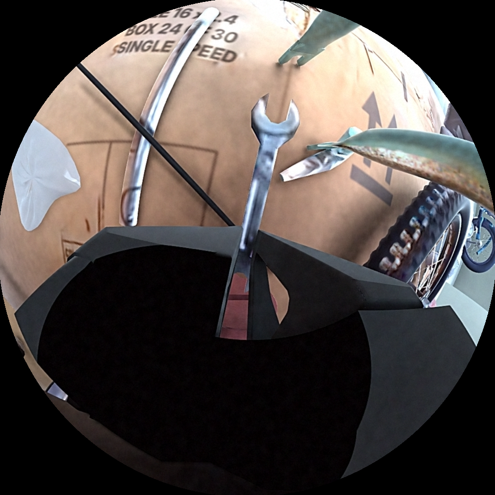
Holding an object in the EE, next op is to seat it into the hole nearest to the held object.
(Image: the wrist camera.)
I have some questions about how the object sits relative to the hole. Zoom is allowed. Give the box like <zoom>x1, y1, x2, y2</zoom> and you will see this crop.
<zoom>170, 150, 330, 310</zoom>
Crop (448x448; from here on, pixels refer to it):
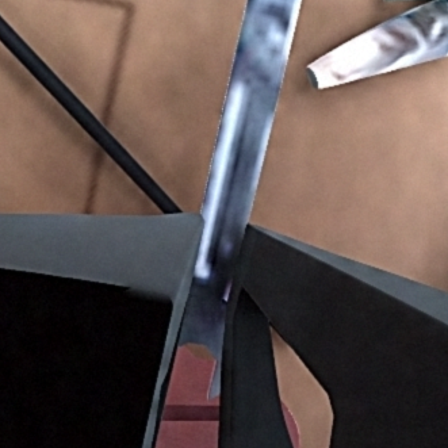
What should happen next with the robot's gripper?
Swing the object's back end 5.5 degrees farther from the camera, pivoting on its leading end. Turn it 12.8 degrees counterclockwise, as seen from its back end. Move the object 3 mm farther from the camera. Then push it straight in.
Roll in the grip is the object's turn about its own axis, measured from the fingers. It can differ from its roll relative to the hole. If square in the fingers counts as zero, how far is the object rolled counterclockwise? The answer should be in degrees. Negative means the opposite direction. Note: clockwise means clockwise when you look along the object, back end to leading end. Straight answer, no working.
+0.9
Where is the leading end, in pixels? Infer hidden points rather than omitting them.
(184, 394)
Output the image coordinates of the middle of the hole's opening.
(182, 412)
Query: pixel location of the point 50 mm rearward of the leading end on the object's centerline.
(233, 178)
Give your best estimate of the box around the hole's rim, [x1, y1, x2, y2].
[130, 403, 233, 420]
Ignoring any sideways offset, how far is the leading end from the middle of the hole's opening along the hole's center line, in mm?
8 mm
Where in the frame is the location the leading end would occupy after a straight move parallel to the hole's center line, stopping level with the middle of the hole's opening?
(179, 420)
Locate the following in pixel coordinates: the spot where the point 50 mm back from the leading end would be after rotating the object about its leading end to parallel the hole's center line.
(228, 172)
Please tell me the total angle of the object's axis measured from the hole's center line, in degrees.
5.7 degrees
